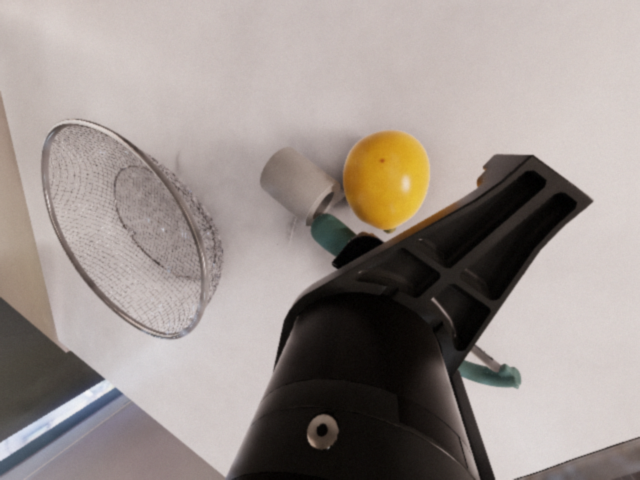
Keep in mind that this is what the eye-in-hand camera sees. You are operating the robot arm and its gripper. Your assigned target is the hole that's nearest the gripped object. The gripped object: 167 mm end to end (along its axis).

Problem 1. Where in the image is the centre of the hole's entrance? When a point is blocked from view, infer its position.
x=323, y=205
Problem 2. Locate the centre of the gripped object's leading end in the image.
x=314, y=220
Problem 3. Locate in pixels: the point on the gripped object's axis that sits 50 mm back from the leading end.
x=365, y=262
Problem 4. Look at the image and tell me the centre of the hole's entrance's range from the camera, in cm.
17.7 cm
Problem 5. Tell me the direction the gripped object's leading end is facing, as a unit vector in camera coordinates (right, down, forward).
[-0.74, -0.63, 0.23]
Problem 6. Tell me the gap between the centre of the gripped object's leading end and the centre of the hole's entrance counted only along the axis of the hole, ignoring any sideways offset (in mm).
1.4 mm
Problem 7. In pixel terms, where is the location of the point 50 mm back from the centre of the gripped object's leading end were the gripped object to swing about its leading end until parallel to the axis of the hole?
x=365, y=262
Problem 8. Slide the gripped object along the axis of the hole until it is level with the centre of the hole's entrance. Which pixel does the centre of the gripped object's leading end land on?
x=313, y=219
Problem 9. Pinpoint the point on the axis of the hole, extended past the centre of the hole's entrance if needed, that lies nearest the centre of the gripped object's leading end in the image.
x=324, y=206
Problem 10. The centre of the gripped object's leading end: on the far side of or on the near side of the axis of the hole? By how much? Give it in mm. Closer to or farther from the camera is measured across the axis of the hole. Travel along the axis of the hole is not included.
Unclear from this view: probably between 5.0 mm to the near side and 7.0 mm to the far side. A closer look or another angle would help.
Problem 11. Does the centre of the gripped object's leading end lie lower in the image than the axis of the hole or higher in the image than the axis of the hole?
Lower
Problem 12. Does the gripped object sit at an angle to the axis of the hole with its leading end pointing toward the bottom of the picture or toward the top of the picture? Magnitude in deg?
0.0°
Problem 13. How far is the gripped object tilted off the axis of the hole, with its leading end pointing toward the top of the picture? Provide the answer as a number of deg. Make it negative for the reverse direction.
0.0
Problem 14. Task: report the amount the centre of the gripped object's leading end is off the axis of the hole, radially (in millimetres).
13.1 mm
